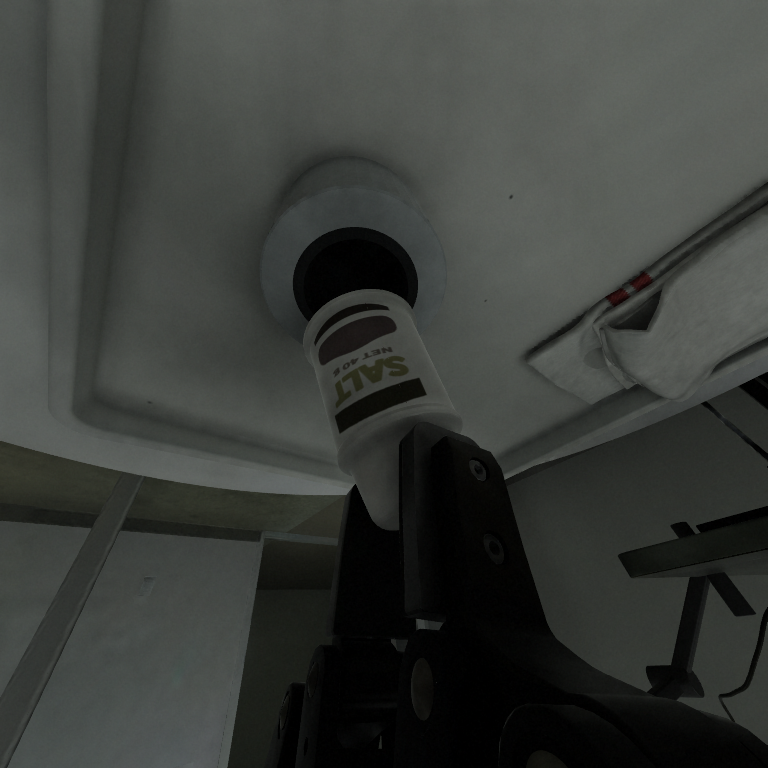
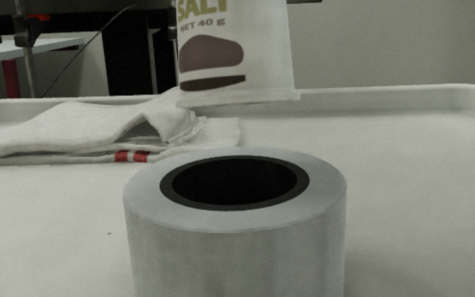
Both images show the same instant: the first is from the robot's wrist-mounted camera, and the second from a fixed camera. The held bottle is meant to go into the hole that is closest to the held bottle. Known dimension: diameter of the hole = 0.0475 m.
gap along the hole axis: 28.3 mm
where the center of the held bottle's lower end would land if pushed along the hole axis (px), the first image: (358, 299)
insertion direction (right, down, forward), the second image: [0.04, 0.95, 0.30]
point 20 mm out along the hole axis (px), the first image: (358, 318)
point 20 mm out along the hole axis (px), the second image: (232, 128)
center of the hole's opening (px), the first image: (357, 293)
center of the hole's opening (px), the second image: (234, 178)

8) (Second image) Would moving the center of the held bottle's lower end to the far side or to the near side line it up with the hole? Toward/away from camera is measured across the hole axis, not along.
near side

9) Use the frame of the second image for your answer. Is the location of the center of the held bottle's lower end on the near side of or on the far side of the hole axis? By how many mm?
far side, 2.4 mm
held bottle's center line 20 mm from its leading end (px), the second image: (234, 49)
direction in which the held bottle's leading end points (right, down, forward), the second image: [0.07, 0.99, 0.08]
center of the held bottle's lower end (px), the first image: (361, 337)
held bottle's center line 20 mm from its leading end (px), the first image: (375, 375)

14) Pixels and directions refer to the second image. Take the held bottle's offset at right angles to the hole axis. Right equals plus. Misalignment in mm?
2.4 mm

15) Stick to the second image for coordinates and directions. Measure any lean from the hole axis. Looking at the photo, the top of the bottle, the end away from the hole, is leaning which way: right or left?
left

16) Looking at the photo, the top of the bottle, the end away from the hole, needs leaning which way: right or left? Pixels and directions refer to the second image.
right
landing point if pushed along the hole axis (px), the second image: (240, 176)

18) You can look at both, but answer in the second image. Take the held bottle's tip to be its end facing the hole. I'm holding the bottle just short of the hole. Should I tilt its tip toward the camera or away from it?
Away from the camera.

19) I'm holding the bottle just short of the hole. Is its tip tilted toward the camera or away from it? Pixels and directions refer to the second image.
Toward the camera.
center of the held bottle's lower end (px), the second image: (237, 104)

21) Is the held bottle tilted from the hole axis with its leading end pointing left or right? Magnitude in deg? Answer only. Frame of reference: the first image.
left, 12°

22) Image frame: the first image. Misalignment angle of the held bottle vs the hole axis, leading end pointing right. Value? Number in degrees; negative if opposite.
-12

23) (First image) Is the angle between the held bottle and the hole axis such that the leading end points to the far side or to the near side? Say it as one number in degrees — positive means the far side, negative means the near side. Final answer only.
-6

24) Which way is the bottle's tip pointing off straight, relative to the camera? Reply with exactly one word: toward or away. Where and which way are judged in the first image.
toward

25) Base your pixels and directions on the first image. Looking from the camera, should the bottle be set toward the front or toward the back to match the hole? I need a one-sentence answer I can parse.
It should be set toward the front.
